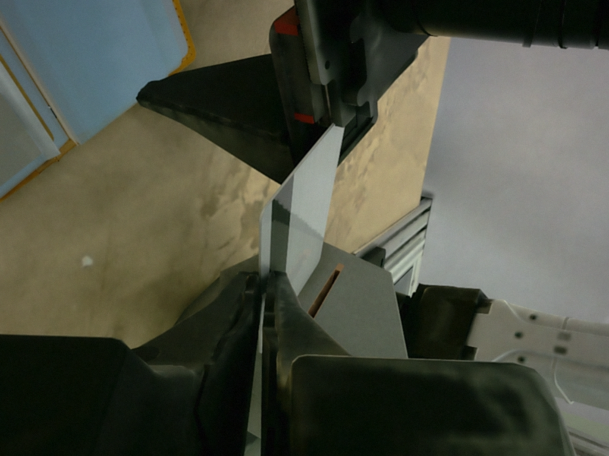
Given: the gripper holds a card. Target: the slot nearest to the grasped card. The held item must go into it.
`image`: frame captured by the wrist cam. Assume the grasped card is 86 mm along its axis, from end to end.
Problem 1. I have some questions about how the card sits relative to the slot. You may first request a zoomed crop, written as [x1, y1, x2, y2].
[70, 96, 430, 456]
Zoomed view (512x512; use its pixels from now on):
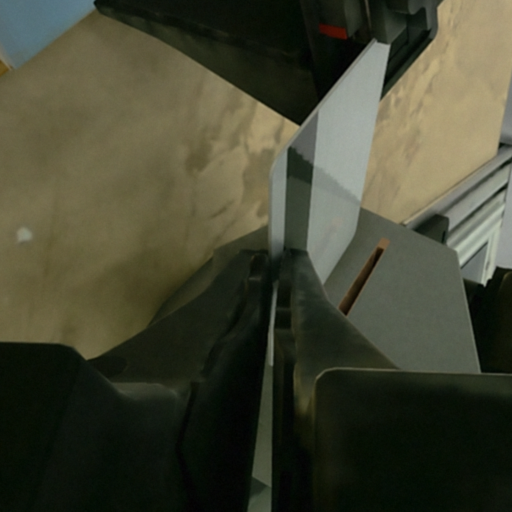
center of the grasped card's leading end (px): [315, 295]
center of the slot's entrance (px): [341, 313]
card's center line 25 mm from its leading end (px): [320, 249]
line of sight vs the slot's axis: 28°
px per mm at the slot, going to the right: 3.2
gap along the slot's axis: 5.0 mm
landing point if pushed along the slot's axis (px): [314, 303]
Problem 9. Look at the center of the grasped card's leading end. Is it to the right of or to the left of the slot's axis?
left
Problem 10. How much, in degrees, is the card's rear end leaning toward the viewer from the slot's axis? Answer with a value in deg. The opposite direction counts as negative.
-1
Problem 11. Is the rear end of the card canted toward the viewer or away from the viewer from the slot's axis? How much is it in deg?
1° away
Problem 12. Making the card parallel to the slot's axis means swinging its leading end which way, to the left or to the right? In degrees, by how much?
1° left
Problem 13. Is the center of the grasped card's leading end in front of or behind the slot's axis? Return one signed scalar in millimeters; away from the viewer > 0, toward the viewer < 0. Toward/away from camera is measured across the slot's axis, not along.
1.6
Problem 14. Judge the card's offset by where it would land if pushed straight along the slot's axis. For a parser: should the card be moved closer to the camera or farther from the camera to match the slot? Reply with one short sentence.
It should be moved closer to the camera.
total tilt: 1°
